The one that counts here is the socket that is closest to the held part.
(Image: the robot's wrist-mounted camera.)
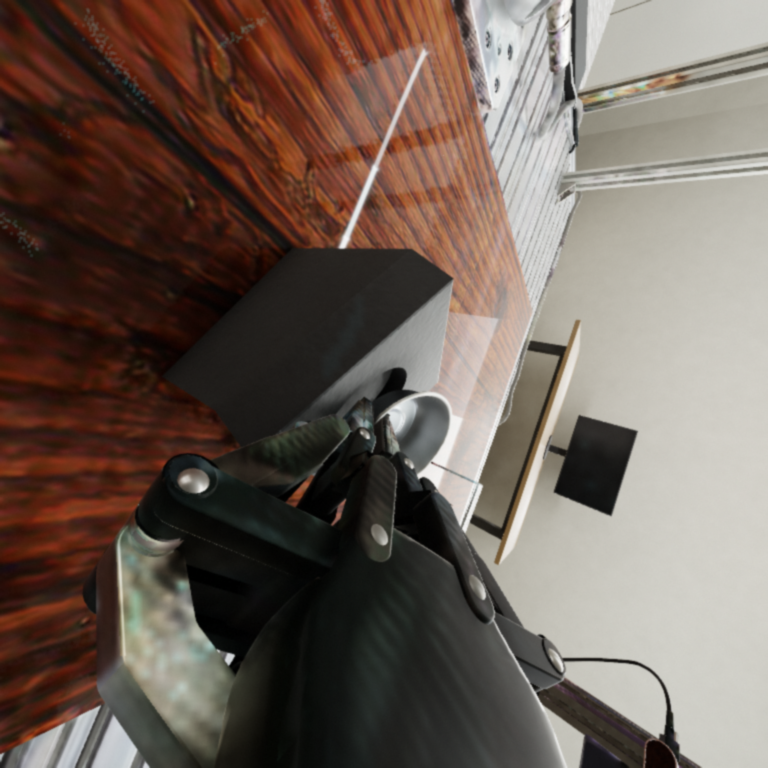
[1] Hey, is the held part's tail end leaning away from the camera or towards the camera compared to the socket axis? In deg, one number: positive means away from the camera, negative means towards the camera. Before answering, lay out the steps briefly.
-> If it were straight, the held part would be seen about 76° from end-on
It's seen about 53° from end-on
Its tail end leans 76 - 53 = 23° towards the camera, so its leading end points away from the camera
So: -23
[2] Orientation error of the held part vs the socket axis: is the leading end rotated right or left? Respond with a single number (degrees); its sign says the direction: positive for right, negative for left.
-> 0
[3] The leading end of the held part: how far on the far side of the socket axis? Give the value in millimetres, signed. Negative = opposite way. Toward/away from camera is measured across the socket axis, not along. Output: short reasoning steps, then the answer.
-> Leading end at [385, 426], socket at [367, 409]
Gap along the axis ≈ 12.4 mm
Pushed straight in, it lands at [372, 413]
Its miss has a component of 5.5 px away from the camera
Scale that way ≈ 0.48 px/mm
Offset = 5.5 / 0.48 = 11.5 mm
So: 11.5
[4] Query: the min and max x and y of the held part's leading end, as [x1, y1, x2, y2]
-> [347, 389, 418, 459]
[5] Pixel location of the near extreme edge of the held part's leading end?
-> [365, 405]
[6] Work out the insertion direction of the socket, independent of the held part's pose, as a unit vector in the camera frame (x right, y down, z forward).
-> [-0.68, -0.65, 0.34]
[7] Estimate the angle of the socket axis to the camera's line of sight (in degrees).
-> 72°
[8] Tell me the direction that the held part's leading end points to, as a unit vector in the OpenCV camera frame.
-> [-0.55, -0.49, 0.68]
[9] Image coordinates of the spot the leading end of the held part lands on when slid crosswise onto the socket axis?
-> [381, 423]
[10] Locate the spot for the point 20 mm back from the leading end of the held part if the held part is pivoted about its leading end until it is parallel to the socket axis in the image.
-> [406, 448]
